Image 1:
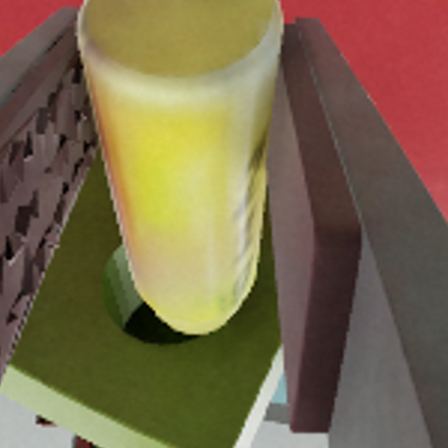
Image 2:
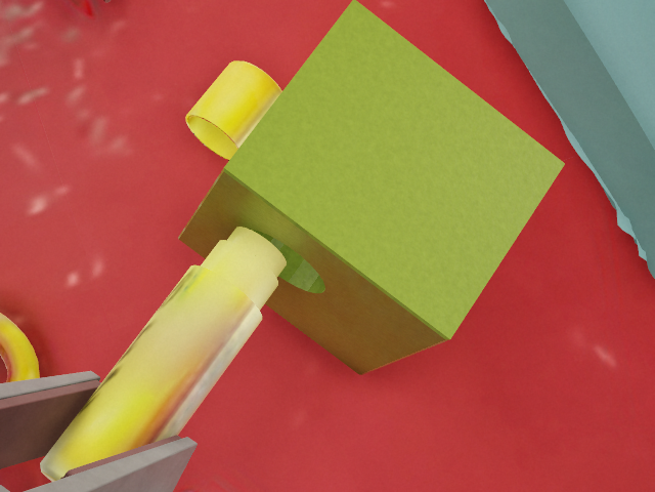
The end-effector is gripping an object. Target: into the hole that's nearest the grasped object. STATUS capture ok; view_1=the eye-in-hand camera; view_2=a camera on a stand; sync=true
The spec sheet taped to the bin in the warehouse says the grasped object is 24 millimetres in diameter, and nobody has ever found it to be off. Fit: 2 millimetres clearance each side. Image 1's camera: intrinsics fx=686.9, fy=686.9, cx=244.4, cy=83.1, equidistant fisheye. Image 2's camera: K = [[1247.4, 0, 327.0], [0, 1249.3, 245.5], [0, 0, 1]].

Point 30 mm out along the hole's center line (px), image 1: (154, 214)
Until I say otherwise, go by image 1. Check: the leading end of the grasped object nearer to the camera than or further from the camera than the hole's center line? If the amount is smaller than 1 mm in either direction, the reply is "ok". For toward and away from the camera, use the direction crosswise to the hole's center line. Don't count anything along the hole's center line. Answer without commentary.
Nearer
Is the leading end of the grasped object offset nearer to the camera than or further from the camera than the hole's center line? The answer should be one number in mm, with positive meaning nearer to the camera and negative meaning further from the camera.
4.0
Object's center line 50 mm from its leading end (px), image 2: (151, 393)
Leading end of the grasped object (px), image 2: (260, 246)
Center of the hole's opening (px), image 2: (282, 261)
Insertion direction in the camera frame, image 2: [0.55, -0.77, 0.32]
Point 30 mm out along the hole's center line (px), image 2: (219, 348)
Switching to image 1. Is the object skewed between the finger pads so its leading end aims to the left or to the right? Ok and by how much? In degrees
Right, 1 degree
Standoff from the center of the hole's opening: 0.4 mm
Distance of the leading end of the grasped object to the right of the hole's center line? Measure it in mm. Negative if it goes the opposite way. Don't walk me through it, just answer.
6.1
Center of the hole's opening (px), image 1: (165, 284)
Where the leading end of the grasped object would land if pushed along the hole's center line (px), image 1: (196, 297)
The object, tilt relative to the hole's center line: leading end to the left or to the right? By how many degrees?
0 degrees
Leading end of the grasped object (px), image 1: (196, 296)
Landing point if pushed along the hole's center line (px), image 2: (261, 245)
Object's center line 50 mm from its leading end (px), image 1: (187, 166)
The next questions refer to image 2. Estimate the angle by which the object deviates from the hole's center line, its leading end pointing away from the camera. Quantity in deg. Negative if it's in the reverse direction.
0
